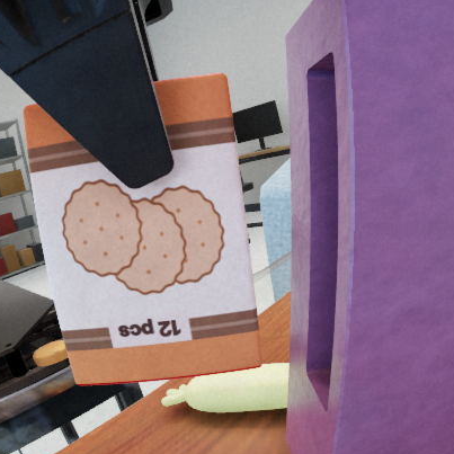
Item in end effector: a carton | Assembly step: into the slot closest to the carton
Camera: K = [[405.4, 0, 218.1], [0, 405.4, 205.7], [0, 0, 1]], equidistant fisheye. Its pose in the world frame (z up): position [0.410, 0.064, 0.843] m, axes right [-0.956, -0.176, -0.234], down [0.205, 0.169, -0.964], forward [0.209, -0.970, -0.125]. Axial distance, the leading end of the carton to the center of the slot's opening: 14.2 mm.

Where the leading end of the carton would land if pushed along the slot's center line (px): (300, 220)
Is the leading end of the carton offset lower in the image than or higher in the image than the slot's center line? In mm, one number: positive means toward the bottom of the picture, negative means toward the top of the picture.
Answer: -4.5
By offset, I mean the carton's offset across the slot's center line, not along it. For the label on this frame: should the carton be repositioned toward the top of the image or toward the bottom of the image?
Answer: Bottom
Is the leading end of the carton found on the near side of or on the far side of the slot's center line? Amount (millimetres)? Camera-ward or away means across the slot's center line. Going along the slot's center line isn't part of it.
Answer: 18.5 mm to the far side
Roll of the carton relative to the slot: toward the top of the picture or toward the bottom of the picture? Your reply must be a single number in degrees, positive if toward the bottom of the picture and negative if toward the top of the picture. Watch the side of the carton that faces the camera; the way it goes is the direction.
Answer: -1
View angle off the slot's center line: 73°
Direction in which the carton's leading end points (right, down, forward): [0.99, -0.14, 0.03]
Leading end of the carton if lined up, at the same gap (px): (254, 243)
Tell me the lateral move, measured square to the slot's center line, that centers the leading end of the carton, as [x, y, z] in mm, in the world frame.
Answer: [-4.2, 18.5, -1.0]
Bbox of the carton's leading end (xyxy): [222, 70, 264, 369]
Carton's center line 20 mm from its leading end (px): (163, 234)
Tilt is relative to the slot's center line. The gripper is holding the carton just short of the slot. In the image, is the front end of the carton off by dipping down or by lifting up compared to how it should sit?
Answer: up
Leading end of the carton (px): (243, 223)
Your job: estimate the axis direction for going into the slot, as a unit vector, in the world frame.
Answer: [-0.95, -0.23, -0.20]
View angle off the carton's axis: 85°
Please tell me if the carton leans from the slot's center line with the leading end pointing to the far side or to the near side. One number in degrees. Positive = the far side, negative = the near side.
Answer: -1
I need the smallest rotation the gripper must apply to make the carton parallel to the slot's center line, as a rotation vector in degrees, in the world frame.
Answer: [1, -6, 0]
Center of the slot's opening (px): (322, 239)
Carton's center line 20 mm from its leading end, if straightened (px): (162, 226)
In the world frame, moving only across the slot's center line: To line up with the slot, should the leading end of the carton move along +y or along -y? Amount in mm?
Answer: 18.5 mm +y
